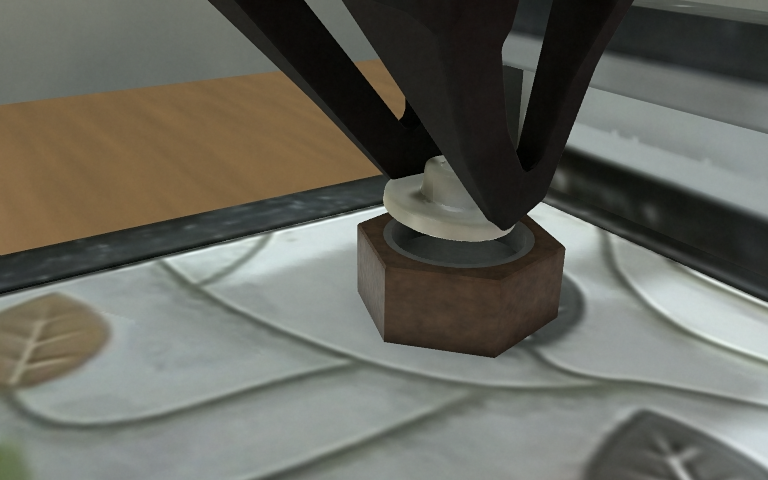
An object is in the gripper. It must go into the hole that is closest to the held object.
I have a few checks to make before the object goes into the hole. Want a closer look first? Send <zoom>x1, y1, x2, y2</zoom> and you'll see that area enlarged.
<zoom>330, 90, 620, 380</zoom>
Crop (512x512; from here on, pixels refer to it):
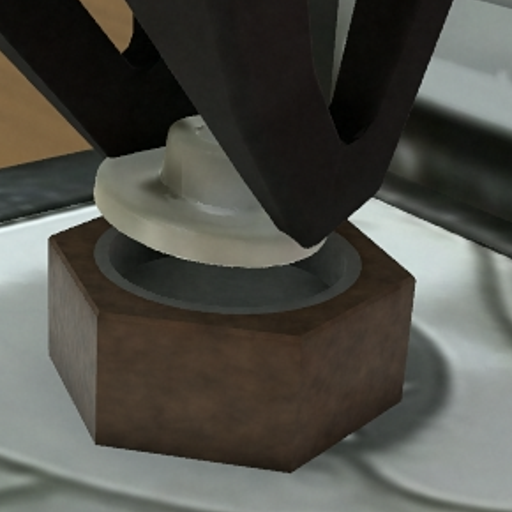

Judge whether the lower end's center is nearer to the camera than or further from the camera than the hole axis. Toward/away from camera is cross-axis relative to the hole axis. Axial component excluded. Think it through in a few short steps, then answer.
Lower end at [209, 216], hole at [226, 254]
Gap along the axis ≈ 6.8 mm
Pushed straight in, it lands at [206, 265]
Its miss has a component of 12.0 px nearer to the camera
Scale that way ≈ 3.14 px/mm
Offset = 12.0 / 3.14 = 3.8 mm
=> nearer

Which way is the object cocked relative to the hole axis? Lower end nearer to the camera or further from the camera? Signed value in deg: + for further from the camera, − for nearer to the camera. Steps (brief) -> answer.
Lower end at [209, 216]
10 mm back along its center line: [223, 143]
If it were straight, that would be at [212, 141]
The difference has a component of 0.7 px nearer to the camera
At about 2.67 px/mm, that's 0.7 / 2.67 = 0.3 mm
Its upper end leans asin(0.3 / 10) = 2° that way, so its lower end points further from the camera
=> +2

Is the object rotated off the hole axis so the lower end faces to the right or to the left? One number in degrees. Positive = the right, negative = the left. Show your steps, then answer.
Lower end at [209, 216]
10 mm back along its center line: [223, 143]
If it were straight, that would be at [212, 141]
The difference has a component of 10.8 px to the right
At about 8.11 px/mm, that's 10.8 / 8.11 = 1.3 mm
Its upper end leans asin(1.3 / 10) = 7° that way, so its lower end points to the left
=> -7

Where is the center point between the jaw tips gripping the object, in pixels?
[243, 183]

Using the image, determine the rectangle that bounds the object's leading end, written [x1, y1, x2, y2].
[93, 168, 326, 272]

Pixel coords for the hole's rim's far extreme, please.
[228, 209]

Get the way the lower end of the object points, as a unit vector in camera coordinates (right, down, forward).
[-0.14, 0.88, 0.45]

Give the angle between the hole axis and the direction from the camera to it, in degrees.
66

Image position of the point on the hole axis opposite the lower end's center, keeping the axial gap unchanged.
[229, 206]
